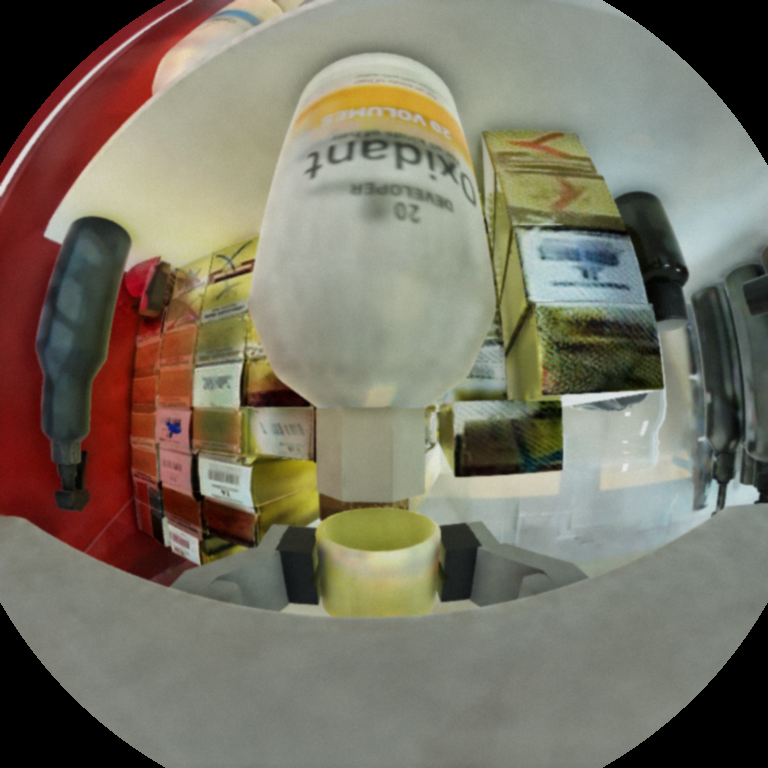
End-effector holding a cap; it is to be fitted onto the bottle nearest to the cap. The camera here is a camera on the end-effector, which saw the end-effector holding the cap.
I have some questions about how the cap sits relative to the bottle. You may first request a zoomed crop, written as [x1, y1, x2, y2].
[240, 390, 480, 630]
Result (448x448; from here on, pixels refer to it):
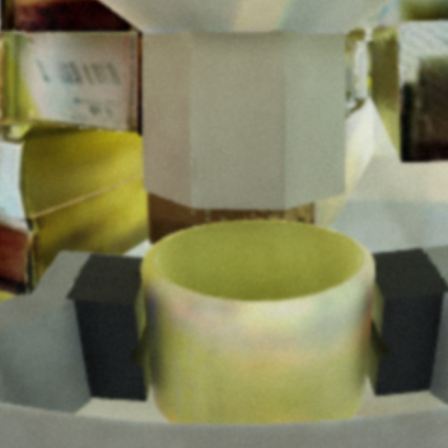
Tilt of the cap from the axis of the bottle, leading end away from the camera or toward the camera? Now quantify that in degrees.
Toward, 3 degrees
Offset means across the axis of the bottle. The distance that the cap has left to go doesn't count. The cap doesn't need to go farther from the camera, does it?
No, it doesn't.
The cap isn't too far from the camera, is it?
Yes, it is.
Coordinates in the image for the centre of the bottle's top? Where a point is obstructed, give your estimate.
(246, 184)
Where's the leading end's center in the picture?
(257, 254)
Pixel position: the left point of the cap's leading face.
(142, 251)
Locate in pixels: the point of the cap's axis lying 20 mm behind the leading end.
(258, 365)
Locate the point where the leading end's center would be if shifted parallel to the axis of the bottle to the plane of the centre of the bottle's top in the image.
(257, 181)
